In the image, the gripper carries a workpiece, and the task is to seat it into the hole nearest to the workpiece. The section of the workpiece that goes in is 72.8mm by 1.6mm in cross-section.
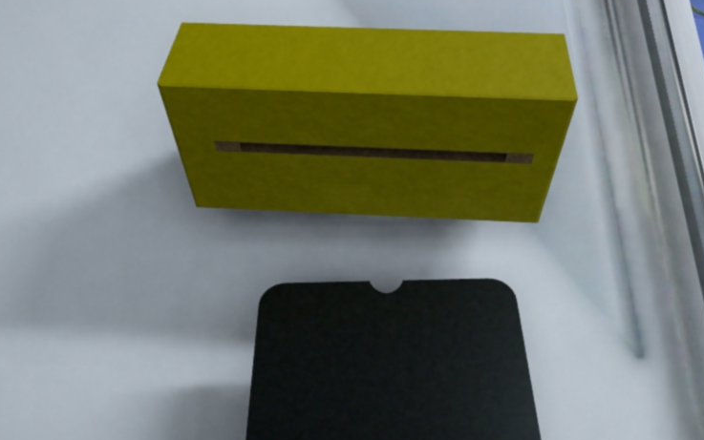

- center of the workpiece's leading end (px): x=386, y=281
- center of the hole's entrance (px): x=371, y=152
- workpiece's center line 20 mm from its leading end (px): x=388, y=345
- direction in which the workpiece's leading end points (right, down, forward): [-0.01, -0.80, 0.60]
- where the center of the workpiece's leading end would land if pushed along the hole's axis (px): x=389, y=215
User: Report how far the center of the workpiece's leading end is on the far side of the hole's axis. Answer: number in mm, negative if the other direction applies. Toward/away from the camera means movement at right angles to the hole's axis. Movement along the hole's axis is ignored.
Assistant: 27.6
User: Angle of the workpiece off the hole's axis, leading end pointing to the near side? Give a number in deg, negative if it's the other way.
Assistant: 2.1
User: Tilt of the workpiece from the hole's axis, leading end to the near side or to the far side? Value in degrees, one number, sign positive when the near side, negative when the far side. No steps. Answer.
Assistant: 2.1
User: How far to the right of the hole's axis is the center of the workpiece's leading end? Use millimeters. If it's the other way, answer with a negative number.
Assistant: 6.5
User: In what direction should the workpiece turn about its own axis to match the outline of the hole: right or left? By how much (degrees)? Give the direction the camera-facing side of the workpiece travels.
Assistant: 1.1 degrees right
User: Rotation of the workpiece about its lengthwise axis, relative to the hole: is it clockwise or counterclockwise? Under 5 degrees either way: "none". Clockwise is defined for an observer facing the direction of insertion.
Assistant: none
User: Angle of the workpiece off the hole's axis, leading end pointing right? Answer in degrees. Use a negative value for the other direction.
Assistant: -4.5
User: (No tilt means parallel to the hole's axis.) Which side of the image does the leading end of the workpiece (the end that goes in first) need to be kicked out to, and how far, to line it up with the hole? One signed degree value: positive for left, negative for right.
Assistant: -4.5°
